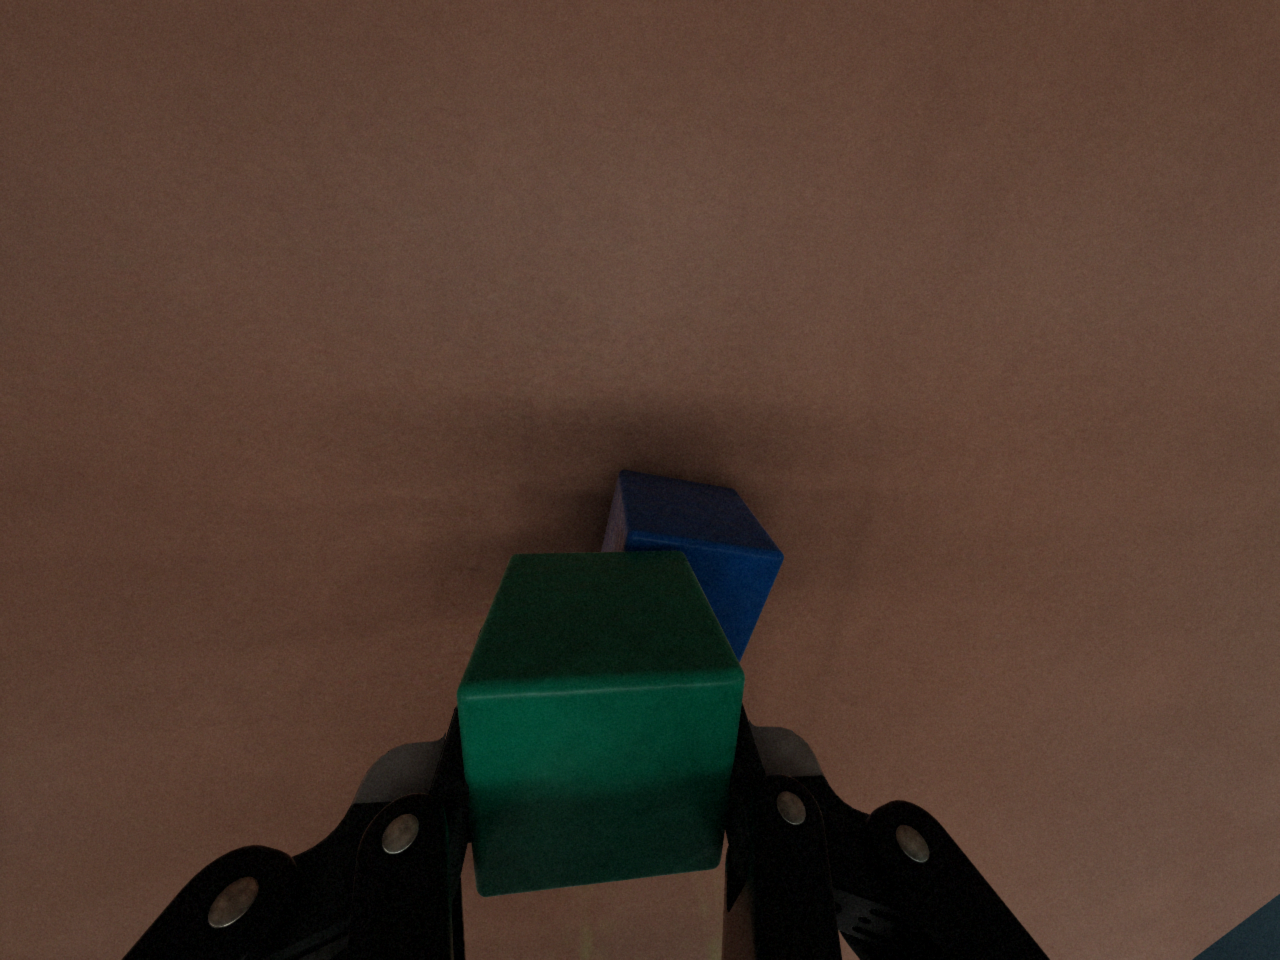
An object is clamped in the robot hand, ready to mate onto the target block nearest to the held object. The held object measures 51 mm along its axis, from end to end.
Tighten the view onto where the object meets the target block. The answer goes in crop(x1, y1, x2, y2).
crop(280, 360, 880, 960)
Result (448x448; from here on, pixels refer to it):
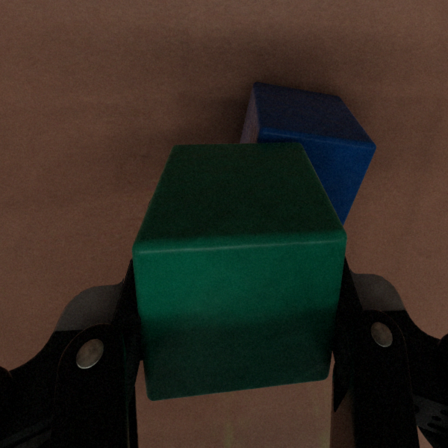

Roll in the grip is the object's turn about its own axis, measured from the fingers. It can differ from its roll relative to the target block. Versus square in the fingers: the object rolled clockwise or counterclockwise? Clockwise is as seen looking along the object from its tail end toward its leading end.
counterclockwise

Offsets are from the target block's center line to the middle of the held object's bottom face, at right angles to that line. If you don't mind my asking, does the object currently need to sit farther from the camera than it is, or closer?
farther

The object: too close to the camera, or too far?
Too close

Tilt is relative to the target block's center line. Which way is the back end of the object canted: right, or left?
It's canted right.

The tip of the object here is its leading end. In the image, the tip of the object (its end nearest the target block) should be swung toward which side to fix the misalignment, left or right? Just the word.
right

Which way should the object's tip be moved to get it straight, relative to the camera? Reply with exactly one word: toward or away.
toward

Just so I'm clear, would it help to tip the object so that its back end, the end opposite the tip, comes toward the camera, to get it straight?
No

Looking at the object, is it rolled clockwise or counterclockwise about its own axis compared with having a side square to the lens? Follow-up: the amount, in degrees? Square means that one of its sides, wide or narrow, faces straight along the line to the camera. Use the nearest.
clockwise, 3 degrees

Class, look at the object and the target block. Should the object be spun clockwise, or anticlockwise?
clockwise

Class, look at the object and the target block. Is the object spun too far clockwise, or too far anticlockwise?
anticlockwise
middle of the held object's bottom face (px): (237, 197)
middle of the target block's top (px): (306, 186)
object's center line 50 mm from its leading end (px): (242, 322)
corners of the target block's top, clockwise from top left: (261, 129), (379, 146), (342, 232), (237, 223)
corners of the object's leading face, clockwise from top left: (172, 142), (301, 140), (293, 243), (177, 251)
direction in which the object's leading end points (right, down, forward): [-0.12, -0.28, 0.95]
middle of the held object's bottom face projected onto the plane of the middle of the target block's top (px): (237, 190)
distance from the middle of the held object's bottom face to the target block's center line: 28.9 mm
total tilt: 8 degrees
